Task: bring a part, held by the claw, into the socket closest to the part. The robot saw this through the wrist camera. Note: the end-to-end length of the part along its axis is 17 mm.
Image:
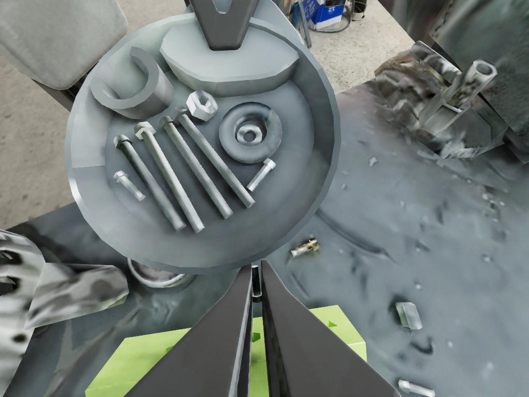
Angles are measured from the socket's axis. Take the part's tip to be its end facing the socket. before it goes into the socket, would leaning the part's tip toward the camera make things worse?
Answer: yes

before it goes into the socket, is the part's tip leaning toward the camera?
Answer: yes

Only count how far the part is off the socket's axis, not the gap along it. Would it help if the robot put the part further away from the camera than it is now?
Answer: Yes

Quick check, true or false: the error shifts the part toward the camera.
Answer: True

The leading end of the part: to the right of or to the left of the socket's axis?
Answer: right
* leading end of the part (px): (257, 300)
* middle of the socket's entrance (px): (253, 337)
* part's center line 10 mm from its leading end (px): (255, 279)
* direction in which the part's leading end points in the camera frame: [0.10, 0.99, 0.00]
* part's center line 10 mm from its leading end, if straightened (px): (255, 280)
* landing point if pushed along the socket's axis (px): (262, 337)
